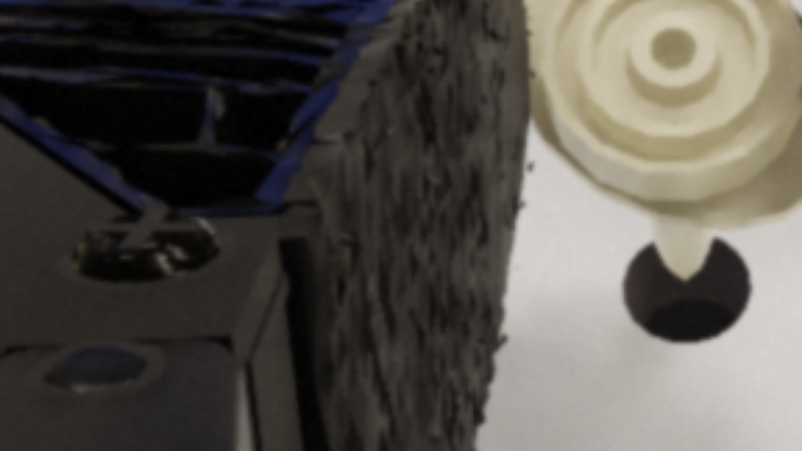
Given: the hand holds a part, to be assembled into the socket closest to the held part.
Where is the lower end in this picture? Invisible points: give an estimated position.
[685, 281]
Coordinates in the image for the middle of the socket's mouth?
[687, 286]
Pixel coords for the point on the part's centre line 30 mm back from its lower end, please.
[676, 109]
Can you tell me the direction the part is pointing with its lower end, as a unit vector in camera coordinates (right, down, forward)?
[-0.01, 0.40, 0.92]
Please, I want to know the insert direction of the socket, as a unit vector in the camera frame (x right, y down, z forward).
[0.01, 0.51, 0.86]
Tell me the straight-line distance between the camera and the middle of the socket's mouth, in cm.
17.7 cm
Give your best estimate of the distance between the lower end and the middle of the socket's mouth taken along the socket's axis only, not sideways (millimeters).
1 mm
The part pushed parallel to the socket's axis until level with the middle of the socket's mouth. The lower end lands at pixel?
[686, 285]
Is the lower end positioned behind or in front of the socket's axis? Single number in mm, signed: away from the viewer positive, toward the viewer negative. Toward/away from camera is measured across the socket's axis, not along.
0
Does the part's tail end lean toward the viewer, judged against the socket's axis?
Yes
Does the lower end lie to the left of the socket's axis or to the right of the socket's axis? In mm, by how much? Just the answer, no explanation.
0 mm
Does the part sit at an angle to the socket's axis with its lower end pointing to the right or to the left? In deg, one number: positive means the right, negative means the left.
-1
